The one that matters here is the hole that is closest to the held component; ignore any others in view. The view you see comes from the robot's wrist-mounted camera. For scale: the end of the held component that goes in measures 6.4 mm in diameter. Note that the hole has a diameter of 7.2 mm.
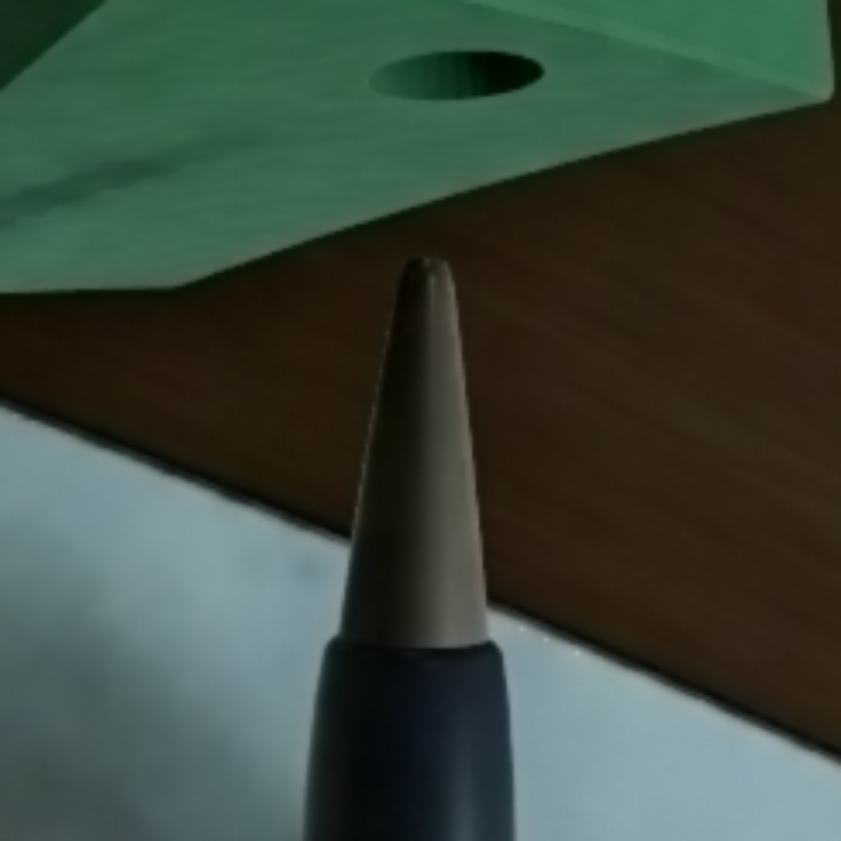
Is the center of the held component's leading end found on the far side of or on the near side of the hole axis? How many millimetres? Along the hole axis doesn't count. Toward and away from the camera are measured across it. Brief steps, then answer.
Leading end at (427, 256), hole at (455, 77)
Gap along the axis ≈ 7.3 mm
Pushed straight in, it lands at (417, 95)
Its miss has a component of 16.3 px to the far side
Scale that way ≈ 6.44 px/mm
Offset = 16.3 / 6.44 = 2.5 mm
Answer: 2.5 mm to the far side
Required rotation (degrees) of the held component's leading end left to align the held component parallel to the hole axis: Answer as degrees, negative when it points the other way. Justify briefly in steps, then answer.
Leading end at (427, 256)
20 mm back along its center line: (405, 714)
If it were straight, that would be at (457, 714)
The difference has a component of 52.4 px left
At about 22.69 px/mm, that's 52.4 / 22.69 = 2.3 mm
Its tail end leans asin(2.3 / 20) = 7° that way, so its leading end points right
Answer: 7
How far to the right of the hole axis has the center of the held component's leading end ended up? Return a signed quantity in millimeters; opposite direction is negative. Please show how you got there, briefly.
Leading end at (427, 256), hole at (455, 77)
Gap along the axis ≈ 7.3 mm
Pushed straight in, it lands at (417, 95)
Its miss has a component of 38.2 px left
Scale that way ≈ 23.97 px/mm
Offset = 38.2 / 23.97 = 1.6 mm
Answer: -1.6
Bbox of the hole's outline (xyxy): [366, 50, 543, 100]
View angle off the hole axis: 73°
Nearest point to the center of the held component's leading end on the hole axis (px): (465, 244)
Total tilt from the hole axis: 7°
